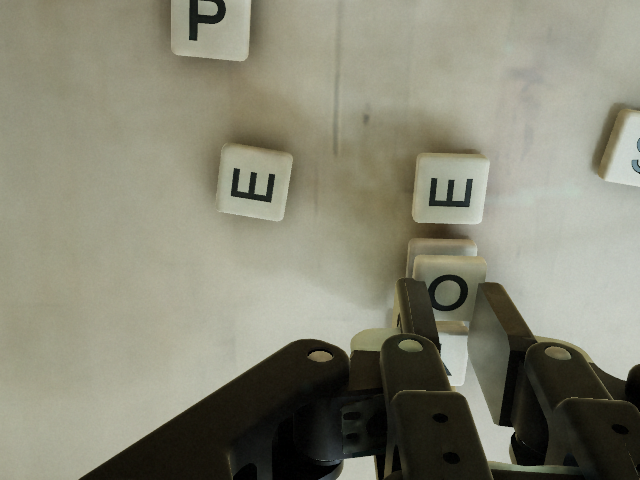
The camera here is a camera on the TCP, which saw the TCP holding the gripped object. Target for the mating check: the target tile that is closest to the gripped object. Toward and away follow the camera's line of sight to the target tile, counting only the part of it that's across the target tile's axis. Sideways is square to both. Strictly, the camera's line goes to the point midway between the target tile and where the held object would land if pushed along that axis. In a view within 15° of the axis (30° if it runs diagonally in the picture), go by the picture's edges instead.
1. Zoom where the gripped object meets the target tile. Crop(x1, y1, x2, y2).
crop(370, 190, 510, 330)
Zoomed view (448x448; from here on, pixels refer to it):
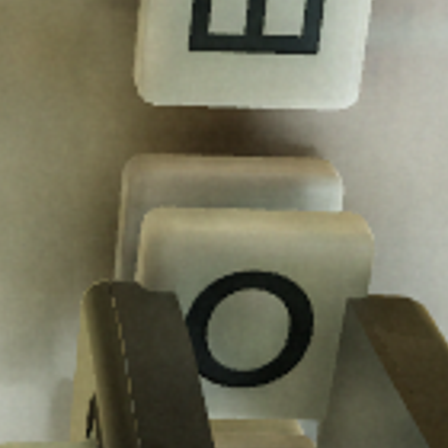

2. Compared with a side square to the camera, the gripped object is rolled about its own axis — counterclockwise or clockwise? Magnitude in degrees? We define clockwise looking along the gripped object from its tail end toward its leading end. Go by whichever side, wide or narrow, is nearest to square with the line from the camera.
22° clockwise

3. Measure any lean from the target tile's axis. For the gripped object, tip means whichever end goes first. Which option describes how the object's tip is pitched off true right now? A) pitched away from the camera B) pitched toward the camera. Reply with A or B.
B

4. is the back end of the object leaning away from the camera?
yes
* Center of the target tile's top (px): (228, 272)
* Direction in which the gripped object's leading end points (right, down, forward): [0.00, -0.47, 0.88]
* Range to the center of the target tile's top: 17.8 cm

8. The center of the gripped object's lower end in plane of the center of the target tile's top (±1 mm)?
No
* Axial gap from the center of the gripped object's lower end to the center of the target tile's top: 6 mm
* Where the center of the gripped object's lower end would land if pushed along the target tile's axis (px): (229, 272)
